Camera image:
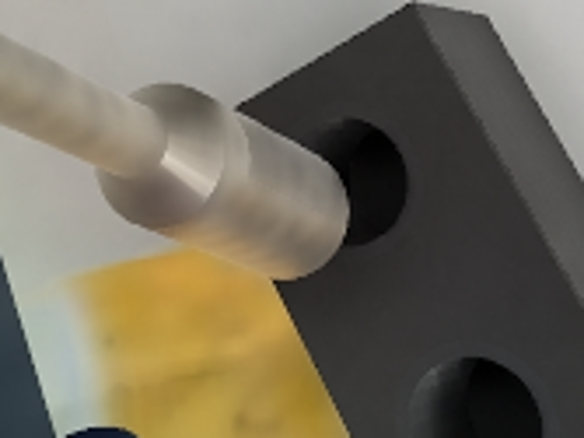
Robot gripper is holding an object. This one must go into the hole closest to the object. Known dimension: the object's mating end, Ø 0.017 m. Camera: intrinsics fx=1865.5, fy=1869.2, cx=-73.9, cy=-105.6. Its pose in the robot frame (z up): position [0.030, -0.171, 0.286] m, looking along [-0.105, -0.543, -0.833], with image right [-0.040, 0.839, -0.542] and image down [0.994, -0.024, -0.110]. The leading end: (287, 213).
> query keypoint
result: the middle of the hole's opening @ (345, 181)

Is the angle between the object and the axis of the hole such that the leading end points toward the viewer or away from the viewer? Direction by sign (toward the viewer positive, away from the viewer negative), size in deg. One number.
+0.8
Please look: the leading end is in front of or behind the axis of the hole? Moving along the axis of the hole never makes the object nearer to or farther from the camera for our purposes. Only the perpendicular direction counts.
In front
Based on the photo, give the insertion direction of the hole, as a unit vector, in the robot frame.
[0.00, 0.00, -1.00]
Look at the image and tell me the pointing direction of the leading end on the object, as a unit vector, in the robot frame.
[0.21, 0.04, -0.98]
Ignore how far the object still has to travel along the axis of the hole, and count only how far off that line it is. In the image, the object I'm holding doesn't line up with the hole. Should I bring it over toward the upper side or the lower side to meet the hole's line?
upper
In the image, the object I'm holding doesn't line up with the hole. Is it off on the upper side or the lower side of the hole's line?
lower
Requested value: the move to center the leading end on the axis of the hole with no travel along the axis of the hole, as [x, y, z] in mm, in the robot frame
[-3.3, -3.5, 0.0]
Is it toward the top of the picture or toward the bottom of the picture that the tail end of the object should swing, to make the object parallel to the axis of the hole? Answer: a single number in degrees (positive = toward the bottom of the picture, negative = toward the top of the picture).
+12.1
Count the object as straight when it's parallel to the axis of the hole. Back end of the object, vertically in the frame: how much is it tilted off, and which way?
12.1°, up
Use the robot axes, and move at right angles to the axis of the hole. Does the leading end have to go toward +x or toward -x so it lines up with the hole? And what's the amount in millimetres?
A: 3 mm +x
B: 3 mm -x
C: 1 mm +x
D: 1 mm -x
B
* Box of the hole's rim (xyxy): [284, 117, 407, 247]
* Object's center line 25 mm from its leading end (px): (200, 175)
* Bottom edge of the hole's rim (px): (351, 247)
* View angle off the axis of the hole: 20.4°
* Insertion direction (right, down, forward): [0.54, 0.11, 0.83]
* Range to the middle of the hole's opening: 27.5 cm
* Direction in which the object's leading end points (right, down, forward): [0.56, 0.31, 0.77]
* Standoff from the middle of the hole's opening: 30 mm
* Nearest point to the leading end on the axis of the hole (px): (262, 186)
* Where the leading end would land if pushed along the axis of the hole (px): (368, 207)
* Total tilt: 12.1°
